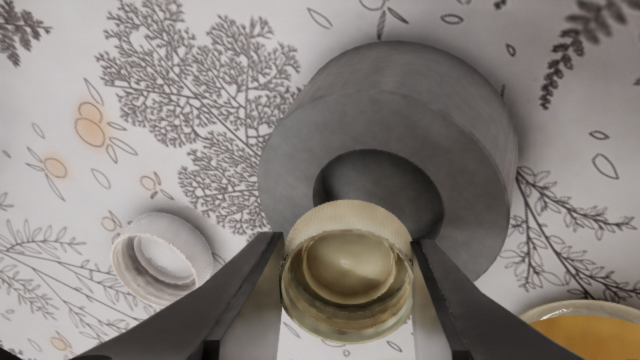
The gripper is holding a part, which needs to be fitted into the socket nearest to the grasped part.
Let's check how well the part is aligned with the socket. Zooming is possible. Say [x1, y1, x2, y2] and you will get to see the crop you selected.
[220, 70, 510, 360]
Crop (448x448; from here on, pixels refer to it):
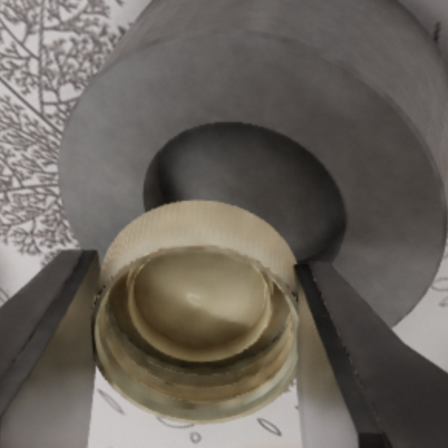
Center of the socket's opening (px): (241, 212)
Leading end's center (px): (200, 287)
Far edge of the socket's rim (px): (211, 283)
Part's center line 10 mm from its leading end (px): (197, 325)
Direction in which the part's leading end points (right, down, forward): [0.07, -0.45, 0.89]
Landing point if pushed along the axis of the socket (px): (222, 234)
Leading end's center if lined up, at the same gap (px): (220, 264)
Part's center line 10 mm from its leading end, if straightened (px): (181, 330)

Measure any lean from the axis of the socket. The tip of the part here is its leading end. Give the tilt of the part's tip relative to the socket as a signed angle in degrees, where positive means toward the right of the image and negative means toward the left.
-11°

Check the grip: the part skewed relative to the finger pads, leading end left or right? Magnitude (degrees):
0 degrees

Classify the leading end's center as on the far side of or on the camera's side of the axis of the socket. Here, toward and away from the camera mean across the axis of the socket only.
Far side

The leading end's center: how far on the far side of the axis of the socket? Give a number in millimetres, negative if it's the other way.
6

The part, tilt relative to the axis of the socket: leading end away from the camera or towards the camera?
Away

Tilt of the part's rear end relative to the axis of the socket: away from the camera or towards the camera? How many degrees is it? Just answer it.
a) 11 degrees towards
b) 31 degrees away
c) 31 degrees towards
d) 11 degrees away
a

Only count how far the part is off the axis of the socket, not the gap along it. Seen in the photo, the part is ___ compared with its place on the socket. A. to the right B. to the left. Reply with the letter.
B
